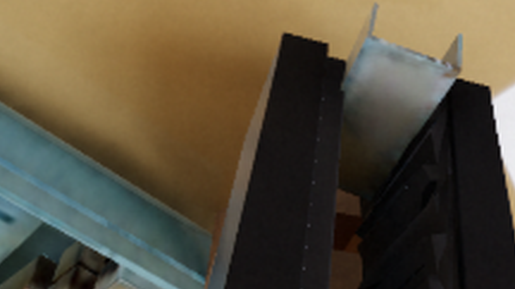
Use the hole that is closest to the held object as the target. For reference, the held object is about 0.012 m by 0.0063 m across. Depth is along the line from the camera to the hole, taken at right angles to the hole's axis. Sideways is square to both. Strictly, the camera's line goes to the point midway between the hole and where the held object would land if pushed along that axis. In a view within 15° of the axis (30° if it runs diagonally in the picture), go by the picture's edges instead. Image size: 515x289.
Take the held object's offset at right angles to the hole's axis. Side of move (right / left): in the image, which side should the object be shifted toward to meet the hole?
Right

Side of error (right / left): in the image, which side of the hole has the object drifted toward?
Left

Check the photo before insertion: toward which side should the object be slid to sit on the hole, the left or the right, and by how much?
The right, 4.3 mm

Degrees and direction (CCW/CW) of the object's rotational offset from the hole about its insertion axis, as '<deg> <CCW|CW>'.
10 CW

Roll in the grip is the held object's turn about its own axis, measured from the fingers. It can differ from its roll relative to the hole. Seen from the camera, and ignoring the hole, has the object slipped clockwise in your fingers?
Yes
